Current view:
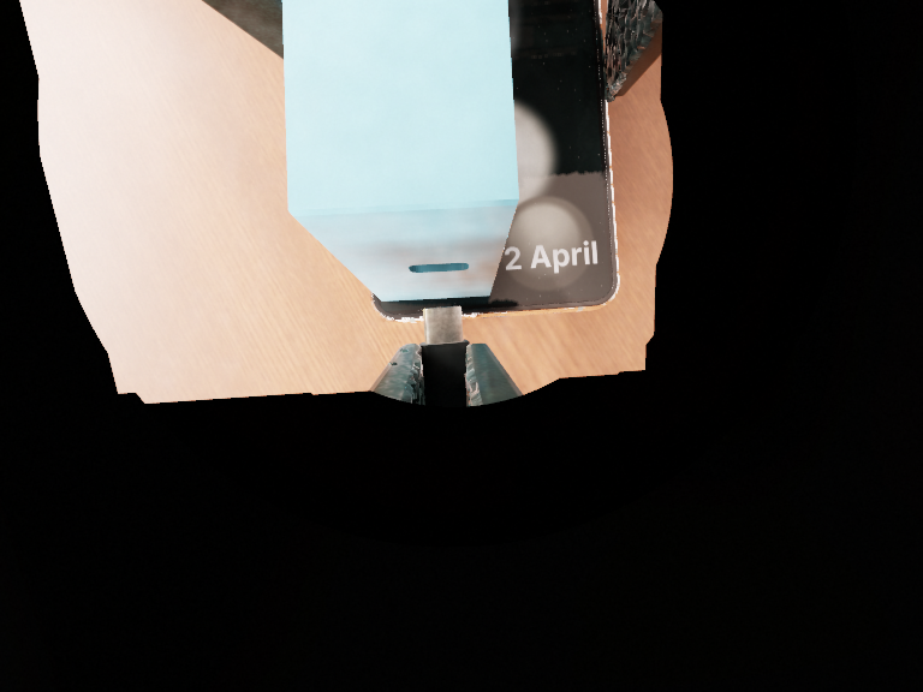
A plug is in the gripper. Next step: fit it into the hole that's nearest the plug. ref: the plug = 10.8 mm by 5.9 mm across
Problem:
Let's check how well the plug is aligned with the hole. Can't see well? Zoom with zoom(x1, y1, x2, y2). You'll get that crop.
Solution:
zoom(320, 250, 550, 480)
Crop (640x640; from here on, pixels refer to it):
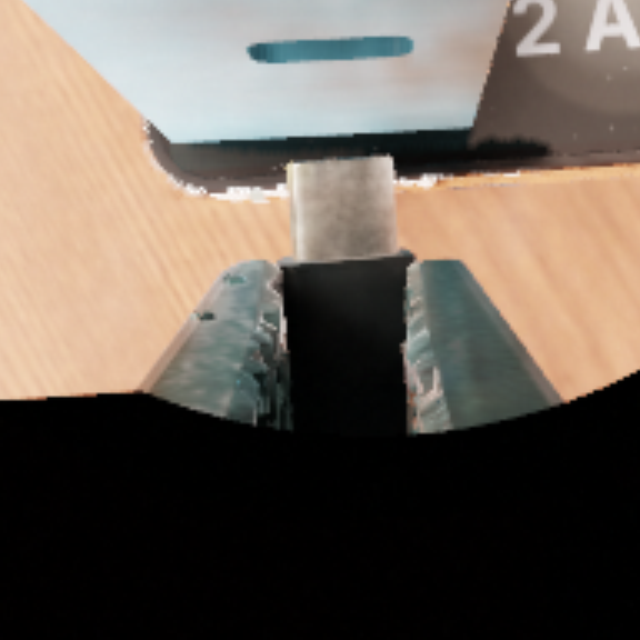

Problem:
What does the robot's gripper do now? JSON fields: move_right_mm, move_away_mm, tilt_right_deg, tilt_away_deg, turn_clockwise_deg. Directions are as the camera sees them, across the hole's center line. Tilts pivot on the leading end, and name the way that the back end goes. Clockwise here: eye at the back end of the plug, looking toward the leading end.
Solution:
{"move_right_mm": -0.2, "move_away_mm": -2.0, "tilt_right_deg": -1, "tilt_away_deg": -12, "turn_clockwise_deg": -10}

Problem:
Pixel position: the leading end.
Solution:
(339, 159)

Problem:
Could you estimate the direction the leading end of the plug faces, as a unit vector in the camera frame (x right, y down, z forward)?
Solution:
[-0.06, -0.99, -0.15]

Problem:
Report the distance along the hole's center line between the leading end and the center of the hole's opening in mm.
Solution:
8.0 mm

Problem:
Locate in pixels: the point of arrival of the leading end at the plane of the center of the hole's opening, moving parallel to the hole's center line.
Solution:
(334, 55)

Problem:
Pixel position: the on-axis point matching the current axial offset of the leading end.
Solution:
(336, 155)

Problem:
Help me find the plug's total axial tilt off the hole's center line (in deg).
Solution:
12
